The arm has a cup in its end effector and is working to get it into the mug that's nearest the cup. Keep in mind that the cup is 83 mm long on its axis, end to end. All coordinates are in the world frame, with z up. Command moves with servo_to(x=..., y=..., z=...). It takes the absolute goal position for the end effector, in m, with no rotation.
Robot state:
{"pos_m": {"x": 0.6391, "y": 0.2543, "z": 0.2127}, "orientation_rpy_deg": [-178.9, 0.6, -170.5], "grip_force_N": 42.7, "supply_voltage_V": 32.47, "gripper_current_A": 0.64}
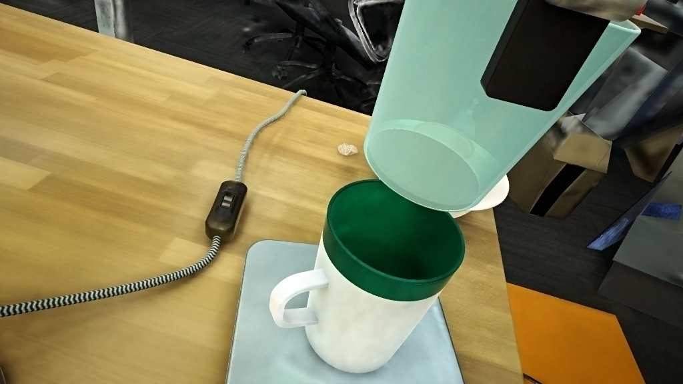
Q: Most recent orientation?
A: [-178.9, 0.6, -170.5]
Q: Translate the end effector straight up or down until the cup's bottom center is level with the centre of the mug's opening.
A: servo_to(x=0.6391, y=0.2543, z=0.1754)
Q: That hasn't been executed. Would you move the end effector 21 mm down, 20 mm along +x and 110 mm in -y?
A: servo_to(x=0.6591, y=0.1443, z=0.1917)
